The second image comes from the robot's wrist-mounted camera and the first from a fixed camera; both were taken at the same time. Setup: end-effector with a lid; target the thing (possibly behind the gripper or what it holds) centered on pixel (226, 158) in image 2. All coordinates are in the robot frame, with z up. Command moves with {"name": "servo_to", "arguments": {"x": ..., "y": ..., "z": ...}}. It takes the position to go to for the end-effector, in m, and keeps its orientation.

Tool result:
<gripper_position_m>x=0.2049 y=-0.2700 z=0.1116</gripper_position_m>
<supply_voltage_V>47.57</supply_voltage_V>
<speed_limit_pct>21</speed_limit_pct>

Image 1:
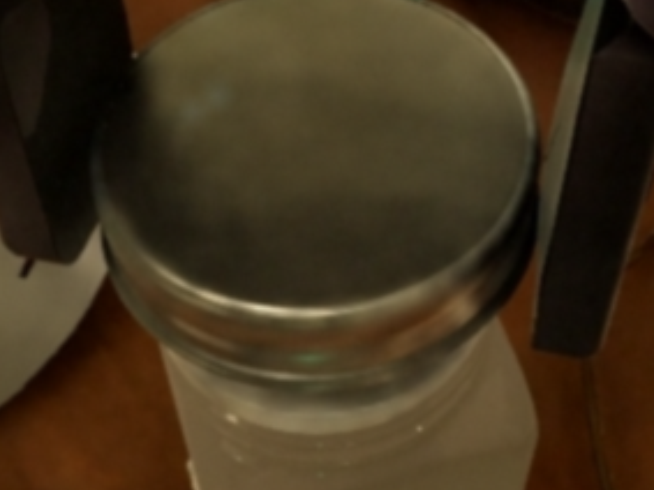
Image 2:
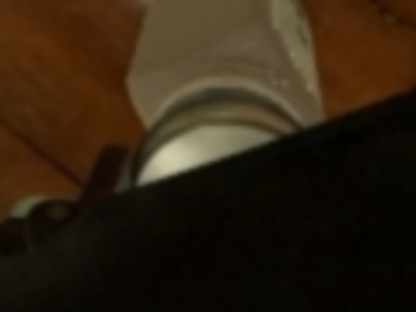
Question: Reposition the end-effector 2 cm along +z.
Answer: {"name": "servo_to", "arguments": {"x": 0.2049, "y": -0.2700, "z": 0.1316}}
